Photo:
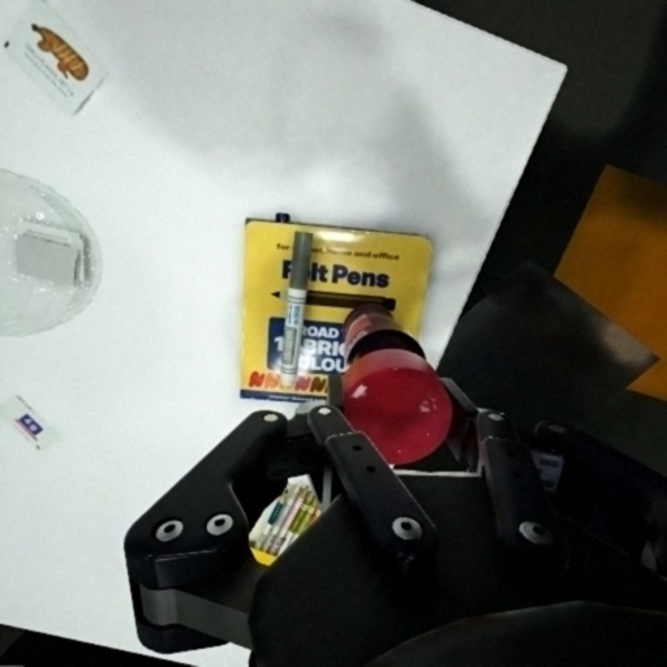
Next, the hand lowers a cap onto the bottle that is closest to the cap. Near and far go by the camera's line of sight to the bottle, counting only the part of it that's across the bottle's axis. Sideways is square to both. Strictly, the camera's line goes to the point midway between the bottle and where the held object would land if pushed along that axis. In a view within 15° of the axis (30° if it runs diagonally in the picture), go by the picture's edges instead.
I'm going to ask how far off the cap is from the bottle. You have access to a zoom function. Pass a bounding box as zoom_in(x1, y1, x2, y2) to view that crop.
zoom_in(310, 320, 470, 480)
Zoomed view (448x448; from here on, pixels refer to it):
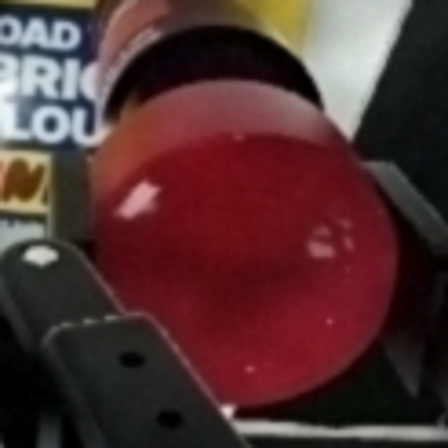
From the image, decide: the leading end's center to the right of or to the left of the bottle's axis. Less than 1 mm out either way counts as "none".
left
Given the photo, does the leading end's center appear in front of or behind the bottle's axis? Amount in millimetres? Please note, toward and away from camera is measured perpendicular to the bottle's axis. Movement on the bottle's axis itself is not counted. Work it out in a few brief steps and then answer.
Leading end at (220, 211), bottle at (222, 155)
Gap along the axis ≈ 32.8 mm
Pushed straight on, it lands at (194, 141)
Its miss has a component of 23.4 px toward the viewer
Scale that way ≈ 4.51 px/mm
Offset = 23.4 / 4.51 = 5.2 mm
Answer: 5.2 mm in front
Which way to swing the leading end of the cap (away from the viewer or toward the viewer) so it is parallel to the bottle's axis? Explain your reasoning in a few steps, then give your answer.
If it were straight, the cap would be seen about 27° from end-on
It's seen about 32° from end-on
Its back end leans 32 - 27 = 5° away from the viewer, so its leading end points toward the viewer
Answer: away
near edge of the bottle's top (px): (185, 64)
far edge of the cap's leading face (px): (267, 323)
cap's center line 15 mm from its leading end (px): (234, 261)
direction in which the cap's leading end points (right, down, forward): [0.01, -0.34, 0.94]
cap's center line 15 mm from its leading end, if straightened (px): (236, 254)
